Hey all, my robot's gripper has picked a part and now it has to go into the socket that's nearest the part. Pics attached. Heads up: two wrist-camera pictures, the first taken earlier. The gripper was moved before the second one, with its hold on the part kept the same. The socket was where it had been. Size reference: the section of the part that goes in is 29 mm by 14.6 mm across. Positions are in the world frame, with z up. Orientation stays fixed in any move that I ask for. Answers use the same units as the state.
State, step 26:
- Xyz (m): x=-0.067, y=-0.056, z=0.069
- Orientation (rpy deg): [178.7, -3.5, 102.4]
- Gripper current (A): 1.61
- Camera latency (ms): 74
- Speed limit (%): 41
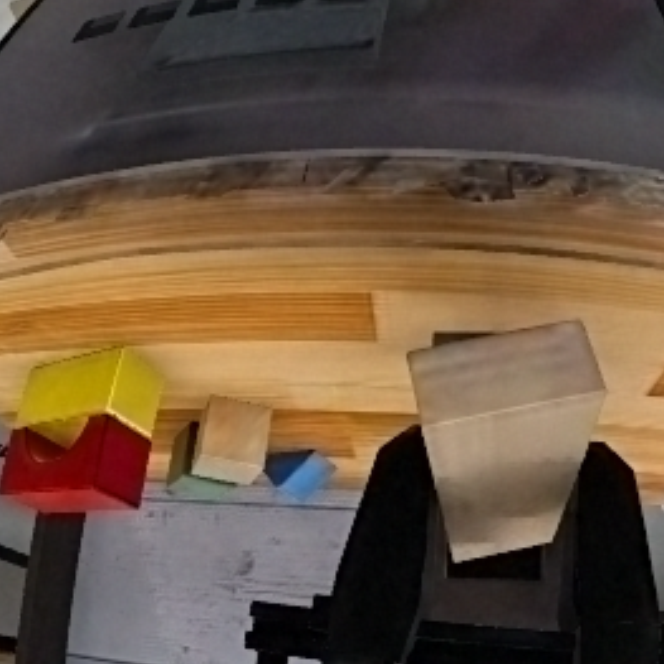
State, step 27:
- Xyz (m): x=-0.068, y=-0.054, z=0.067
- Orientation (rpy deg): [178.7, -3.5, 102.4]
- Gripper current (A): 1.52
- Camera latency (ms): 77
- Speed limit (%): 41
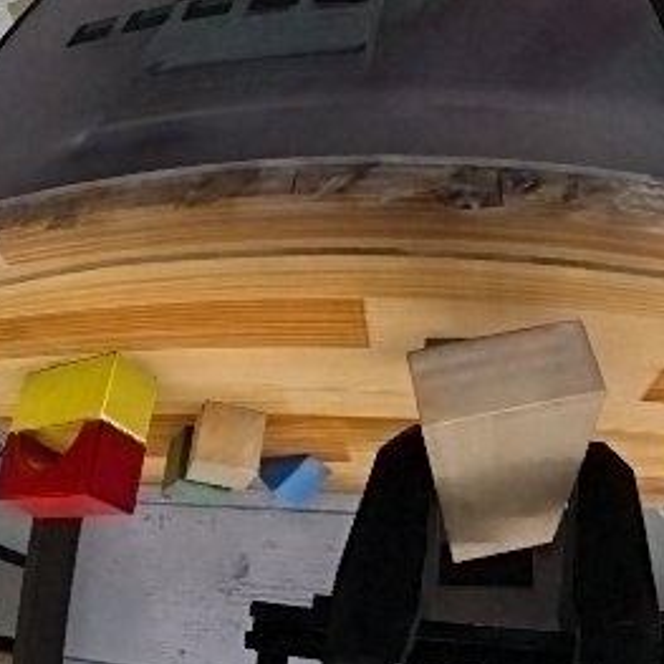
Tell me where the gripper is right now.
x=-0.068, y=-0.054, z=0.067

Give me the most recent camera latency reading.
77 ms

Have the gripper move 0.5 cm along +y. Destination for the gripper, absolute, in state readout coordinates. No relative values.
x=-0.068, y=-0.049, z=0.067
